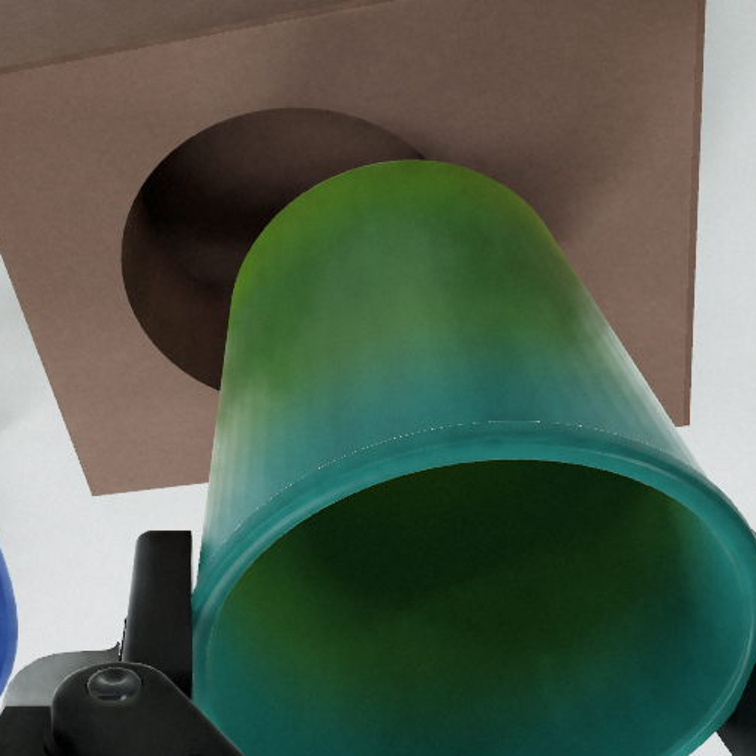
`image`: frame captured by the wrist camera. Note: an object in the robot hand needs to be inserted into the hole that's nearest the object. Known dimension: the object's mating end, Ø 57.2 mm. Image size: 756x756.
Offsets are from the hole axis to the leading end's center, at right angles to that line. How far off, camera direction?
0.7 mm too close to the camera.
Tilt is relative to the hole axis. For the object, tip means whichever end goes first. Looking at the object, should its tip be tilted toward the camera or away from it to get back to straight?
toward
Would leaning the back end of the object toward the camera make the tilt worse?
Yes
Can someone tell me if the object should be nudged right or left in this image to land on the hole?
It should be nudged left.
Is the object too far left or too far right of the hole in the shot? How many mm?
Right, 16.3 mm
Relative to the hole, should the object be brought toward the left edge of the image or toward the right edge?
It should be brought toward the left edge.
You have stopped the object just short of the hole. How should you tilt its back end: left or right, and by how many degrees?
Left, 5°
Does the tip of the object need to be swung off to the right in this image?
Yes.
